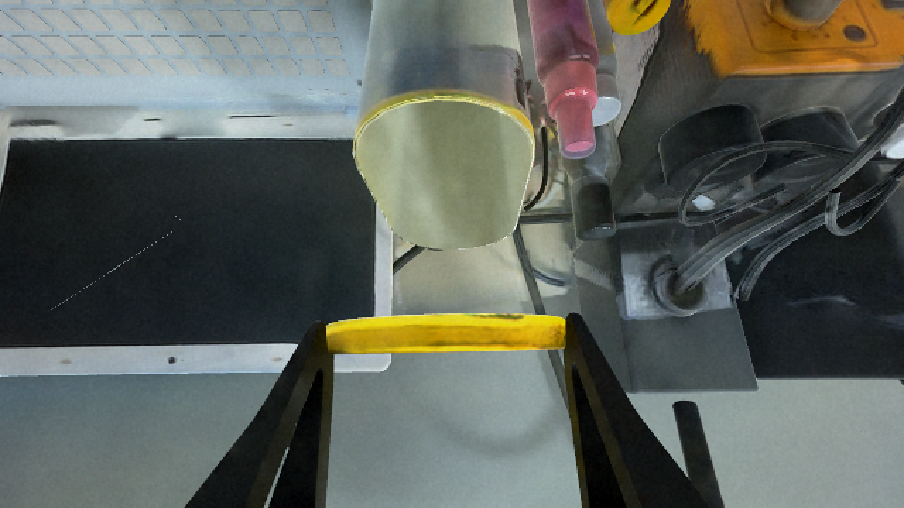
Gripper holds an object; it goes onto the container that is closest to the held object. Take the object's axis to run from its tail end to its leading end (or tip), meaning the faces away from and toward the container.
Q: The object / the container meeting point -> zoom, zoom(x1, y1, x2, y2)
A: zoom(150, 0, 610, 460)
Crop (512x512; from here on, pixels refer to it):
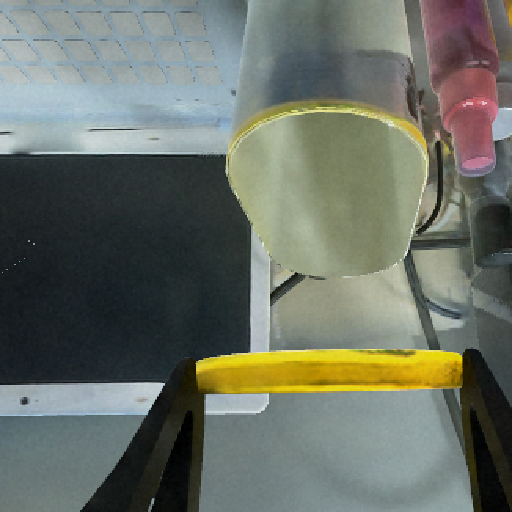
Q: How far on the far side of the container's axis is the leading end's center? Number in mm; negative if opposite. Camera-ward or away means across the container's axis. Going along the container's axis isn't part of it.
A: -4.6
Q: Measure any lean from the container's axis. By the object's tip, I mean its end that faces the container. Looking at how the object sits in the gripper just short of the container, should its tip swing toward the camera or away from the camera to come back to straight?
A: Its tip should swing 4.0° away from the camera.
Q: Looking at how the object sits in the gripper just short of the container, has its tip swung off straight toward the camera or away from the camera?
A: Its tip has swung 4.0° toward the camera.
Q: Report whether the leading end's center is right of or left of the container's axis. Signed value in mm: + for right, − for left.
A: +0.5
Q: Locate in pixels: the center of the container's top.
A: x=333, y=224
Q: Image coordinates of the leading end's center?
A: x=336, y=365
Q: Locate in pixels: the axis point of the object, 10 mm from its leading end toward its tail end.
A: x=337, y=388
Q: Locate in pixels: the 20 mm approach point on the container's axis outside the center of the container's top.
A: x=334, y=261
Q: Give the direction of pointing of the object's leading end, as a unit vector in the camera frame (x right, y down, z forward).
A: [-0.02, -0.97, 0.26]
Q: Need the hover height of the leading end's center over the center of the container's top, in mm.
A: 70.9 mm
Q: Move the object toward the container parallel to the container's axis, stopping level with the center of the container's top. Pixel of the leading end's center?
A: x=334, y=220
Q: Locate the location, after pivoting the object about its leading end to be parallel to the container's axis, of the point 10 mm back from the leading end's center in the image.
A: x=337, y=388
